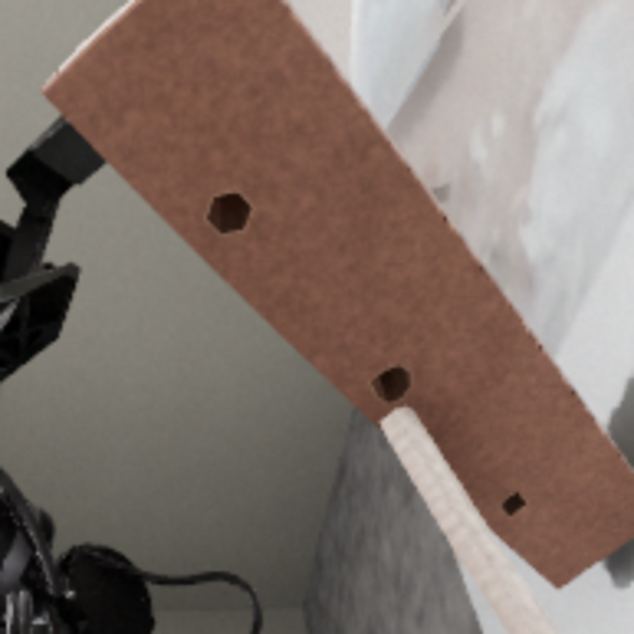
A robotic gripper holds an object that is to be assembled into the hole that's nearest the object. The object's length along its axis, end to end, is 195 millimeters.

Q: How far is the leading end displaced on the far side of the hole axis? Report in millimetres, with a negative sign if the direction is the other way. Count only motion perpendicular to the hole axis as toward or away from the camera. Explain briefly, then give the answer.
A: Leading end at (399, 422), hole at (393, 384)
Gap along the axis ≈ 8.3 mm
Pushed straight in, it lands at (389, 396)
Its miss has a component of 9.3 px further from the camera
Scale that way ≈ 4.33 px/mm
Offset = 9.3 / 4.33 = 2.1 mm
So: 2.1
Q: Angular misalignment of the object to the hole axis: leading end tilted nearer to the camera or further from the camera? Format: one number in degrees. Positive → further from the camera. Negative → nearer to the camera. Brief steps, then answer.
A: Leading end at (399, 422)
30 mm back along its center line: (472, 540)
If it were straight, that would be at (446, 540)
The difference has a component of 10.8 px further from the camera
At about 4.35 px/mm, that's 10.8 / 4.35 = 2.5 mm
Its tail end leans asin(2.5 / 30) = 5° that way, so its leading end points nearer to the camera
So: -5
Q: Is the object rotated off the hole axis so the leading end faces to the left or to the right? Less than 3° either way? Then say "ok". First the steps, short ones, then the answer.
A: Leading end at (399, 422)
30 mm back along its center line: (472, 540)
If it were straight, that would be at (446, 540)
The difference has a component of 24.0 px to the right
At about 6.56 px/mm, that's 24.0 / 6.56 = 3.7 mm
Its tail end leans asin(3.7 / 30) = 7° that way, so its leading end points to the left
So: Left
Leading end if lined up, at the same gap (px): (403, 410)
